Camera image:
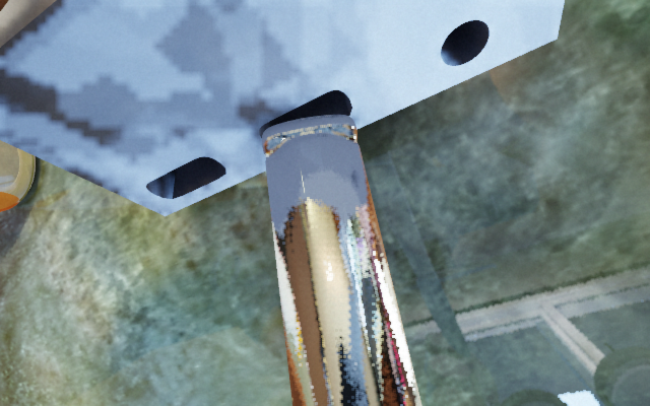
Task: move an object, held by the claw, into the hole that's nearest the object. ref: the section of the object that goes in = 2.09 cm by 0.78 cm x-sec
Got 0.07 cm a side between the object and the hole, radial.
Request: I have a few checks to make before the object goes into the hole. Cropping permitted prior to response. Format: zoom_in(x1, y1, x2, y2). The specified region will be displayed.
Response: zoom_in(100, 16, 490, 406)
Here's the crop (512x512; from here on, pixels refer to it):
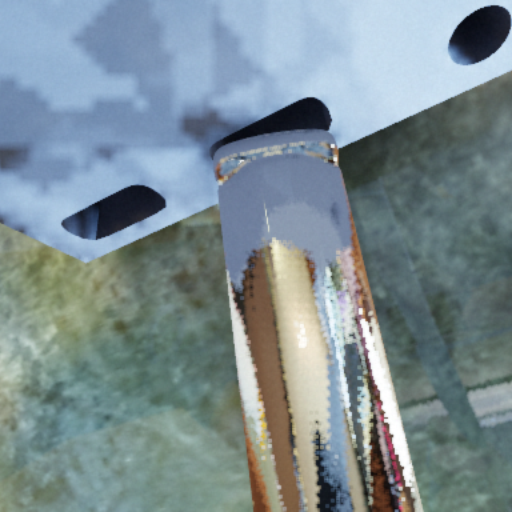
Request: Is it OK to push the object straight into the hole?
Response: Not yet. Twist the object 21° counterclockwise, as seen from its tail end. Then slide it straight in.
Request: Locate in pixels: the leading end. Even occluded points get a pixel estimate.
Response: [272, 145]
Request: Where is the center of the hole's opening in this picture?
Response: [270, 138]
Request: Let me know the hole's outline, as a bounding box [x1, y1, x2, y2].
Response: [210, 97, 332, 173]
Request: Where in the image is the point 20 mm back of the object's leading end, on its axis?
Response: [289, 241]
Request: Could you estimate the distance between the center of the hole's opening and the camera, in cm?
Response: 7.4 cm
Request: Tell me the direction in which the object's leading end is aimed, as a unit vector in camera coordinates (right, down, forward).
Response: [-0.15, -0.83, 0.54]
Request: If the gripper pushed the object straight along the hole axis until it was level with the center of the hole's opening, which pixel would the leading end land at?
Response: [271, 137]
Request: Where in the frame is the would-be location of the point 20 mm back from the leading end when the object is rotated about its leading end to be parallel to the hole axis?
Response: [290, 243]
